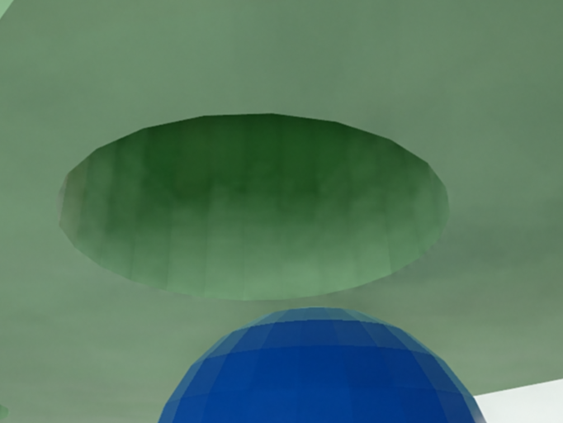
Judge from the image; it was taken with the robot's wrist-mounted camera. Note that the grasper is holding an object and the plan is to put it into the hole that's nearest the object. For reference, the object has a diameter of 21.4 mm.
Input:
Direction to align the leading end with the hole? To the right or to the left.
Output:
Left
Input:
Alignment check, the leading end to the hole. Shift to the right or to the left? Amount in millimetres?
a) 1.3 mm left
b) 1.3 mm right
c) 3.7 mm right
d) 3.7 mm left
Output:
d
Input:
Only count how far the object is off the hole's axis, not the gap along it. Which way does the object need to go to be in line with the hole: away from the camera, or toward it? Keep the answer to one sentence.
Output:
It needs to go toward the camera.
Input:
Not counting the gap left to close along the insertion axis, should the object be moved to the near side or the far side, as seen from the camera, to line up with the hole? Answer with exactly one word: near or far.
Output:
near
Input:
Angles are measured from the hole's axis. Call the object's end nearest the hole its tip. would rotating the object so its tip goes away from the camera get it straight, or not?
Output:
yes
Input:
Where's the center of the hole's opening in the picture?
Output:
(254, 231)
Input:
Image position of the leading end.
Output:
(313, 312)
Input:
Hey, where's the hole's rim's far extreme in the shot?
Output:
(262, 300)
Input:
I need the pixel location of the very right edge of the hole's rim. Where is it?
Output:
(446, 227)
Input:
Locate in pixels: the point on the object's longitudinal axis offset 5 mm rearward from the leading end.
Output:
(316, 389)
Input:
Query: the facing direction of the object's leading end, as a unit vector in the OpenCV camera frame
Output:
[-0.01, -0.91, 0.41]
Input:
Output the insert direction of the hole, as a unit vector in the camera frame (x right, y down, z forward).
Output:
[-0.01, -0.87, 0.49]
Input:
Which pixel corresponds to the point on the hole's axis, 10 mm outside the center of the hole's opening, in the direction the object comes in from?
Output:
(253, 397)
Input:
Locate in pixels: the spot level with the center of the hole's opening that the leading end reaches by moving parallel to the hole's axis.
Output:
(311, 268)
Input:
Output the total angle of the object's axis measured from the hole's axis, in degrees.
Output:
5°
